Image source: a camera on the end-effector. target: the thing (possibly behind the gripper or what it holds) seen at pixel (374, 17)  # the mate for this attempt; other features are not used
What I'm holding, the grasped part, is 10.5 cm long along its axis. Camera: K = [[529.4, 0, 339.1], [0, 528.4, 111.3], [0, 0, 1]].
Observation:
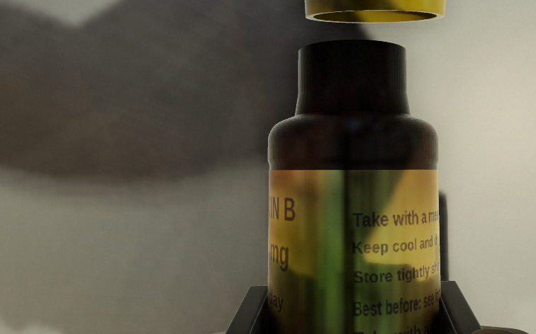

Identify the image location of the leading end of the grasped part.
(352, 52)
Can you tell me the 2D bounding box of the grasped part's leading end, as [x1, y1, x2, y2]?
[298, 39, 406, 63]
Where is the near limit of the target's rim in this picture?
(375, 10)
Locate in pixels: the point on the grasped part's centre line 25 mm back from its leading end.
(352, 136)
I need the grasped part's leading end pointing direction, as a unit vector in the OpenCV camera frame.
[0.00, -0.99, 0.11]
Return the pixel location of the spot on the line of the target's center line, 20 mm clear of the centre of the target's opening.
(374, 85)
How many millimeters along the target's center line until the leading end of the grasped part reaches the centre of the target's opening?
10.3 mm
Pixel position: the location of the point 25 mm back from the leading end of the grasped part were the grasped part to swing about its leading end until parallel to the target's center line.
(352, 135)
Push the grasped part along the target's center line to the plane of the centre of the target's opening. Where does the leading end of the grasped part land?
(352, 17)
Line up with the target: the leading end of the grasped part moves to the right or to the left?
Right
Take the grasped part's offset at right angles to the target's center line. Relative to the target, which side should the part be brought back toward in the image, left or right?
Right
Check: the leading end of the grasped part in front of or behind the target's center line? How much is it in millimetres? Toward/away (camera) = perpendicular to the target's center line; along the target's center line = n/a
Can't tell exactly from this view: probably between 5.0 mm in front and 8.0 mm behind. A closer look or another angle would help.
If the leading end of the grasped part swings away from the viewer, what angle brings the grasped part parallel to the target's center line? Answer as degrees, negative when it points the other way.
-11
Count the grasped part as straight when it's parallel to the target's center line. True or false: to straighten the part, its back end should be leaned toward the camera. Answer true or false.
false
